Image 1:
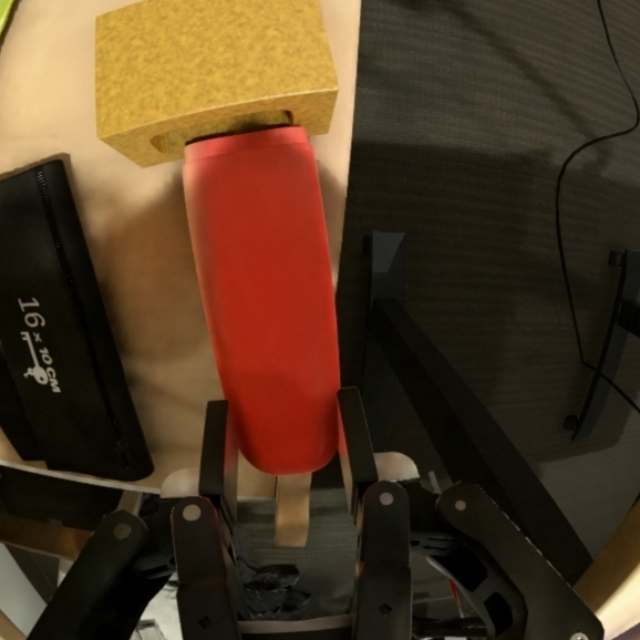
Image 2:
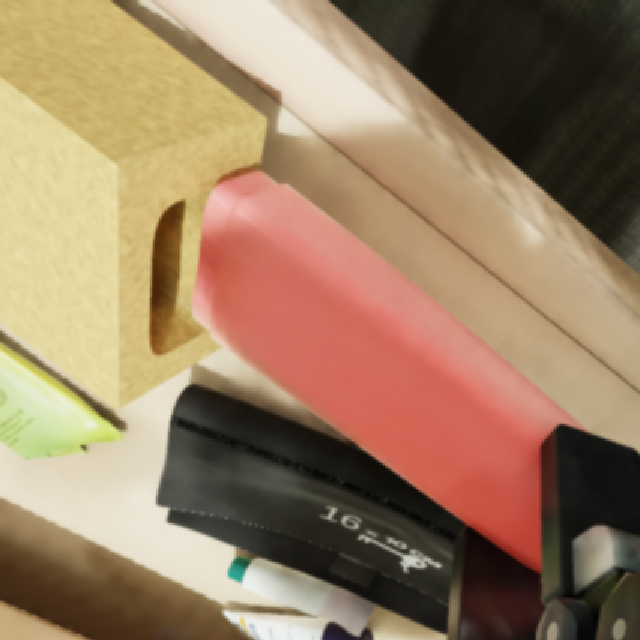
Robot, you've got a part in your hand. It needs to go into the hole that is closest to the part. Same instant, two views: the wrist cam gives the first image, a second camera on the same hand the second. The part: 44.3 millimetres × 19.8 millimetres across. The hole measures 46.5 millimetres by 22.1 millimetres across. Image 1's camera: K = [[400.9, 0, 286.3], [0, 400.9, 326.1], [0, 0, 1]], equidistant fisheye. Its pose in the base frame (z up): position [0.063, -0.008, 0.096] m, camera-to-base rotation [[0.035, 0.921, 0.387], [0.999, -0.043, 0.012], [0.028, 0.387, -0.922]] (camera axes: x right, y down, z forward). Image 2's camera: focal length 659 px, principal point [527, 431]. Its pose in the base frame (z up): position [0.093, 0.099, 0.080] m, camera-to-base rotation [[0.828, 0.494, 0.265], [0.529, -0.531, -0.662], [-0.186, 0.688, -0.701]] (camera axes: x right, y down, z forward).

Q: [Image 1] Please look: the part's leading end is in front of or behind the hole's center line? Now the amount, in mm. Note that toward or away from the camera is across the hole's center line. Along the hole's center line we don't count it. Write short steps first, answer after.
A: Image 1: leading end at [245, 142], hole at [222, 132]
Image 2: leading end at [226, 249], hole at [189, 277]
Let g be the gap along the axis, d the offset away from image 1's camera, and s the offset to the right in image 1
s ≈ 7.0 mm
In image 1 it looks 4.7 mm out along the axis: 0.93 g + 0.38 d - 0.01 s = 4.7
In image 2 it looks -10.3 mm across the axis (down is positive): -0.71 d - 0.71 s = -10.3
Solving: g = 2.1 mm, d = 7.5 mm
Answer: behind, 7.5 mm
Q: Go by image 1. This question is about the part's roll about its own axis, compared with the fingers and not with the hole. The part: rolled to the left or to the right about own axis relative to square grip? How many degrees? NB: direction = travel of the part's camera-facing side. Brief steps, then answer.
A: Across its leading end, its midline runs from [186, 153] to [305, 133]
Square in the fingers, that would run from [185, 153] to [305, 133]
So it's rolled about 1° to the left
Answer: left, 1 degree
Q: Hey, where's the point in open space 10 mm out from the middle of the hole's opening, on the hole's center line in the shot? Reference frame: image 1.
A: [226, 160]
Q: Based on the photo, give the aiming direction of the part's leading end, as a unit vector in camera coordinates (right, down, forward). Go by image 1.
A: [-0.15, -0.98, -0.11]
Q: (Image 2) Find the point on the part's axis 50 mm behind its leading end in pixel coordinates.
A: [394, 378]
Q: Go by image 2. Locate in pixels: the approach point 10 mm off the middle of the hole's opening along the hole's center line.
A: [223, 302]
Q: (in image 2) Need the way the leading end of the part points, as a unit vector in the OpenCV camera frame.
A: [-0.79, -0.61, 0.01]
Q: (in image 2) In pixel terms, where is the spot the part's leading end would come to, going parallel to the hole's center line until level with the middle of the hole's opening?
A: [219, 244]
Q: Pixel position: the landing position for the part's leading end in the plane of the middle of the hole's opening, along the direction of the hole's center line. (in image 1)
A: [244, 137]
